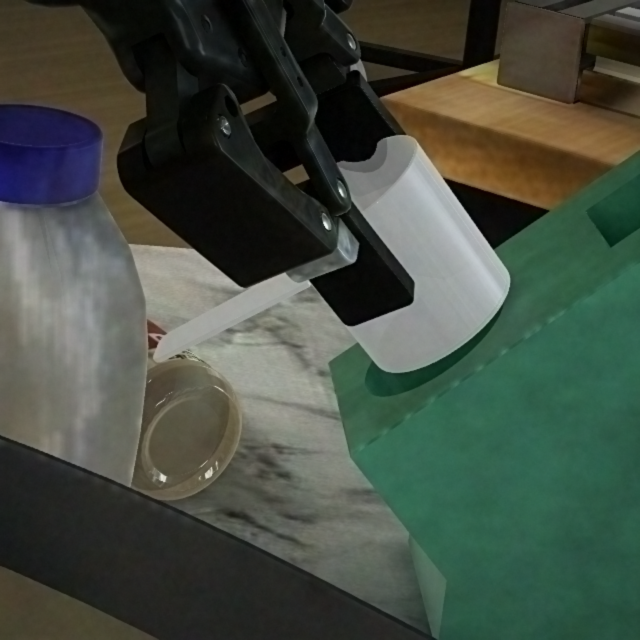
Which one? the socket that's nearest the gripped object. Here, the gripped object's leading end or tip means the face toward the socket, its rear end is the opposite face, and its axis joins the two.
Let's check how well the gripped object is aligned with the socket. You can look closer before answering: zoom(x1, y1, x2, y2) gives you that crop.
zoom(220, 80, 600, 460)
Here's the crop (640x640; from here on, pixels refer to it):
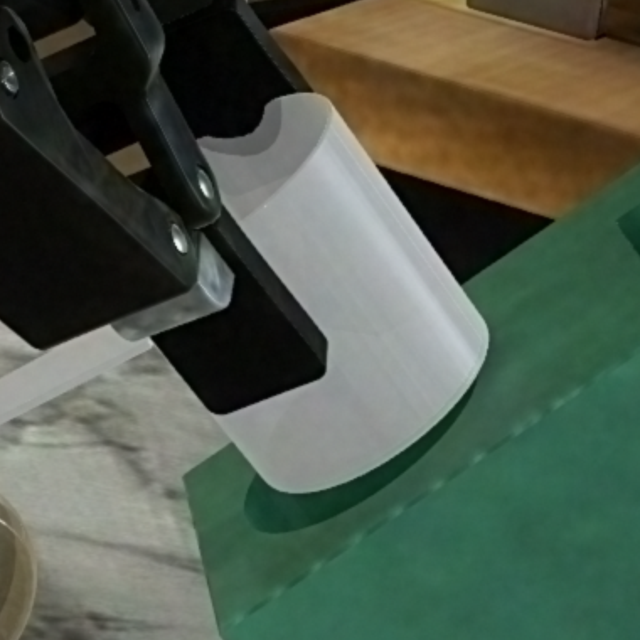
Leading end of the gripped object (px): (377, 404)
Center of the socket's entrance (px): (360, 438)
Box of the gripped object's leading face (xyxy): [264, 315, 491, 496]
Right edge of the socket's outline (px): (473, 353)
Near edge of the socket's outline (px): (392, 483)
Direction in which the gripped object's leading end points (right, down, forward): [0.56, 0.74, 0.37]
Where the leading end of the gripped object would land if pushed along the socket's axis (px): (383, 414)
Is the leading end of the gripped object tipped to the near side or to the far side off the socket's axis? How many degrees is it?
Far side, 2 degrees
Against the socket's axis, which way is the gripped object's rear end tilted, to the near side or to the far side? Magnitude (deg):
Near side, 2 degrees
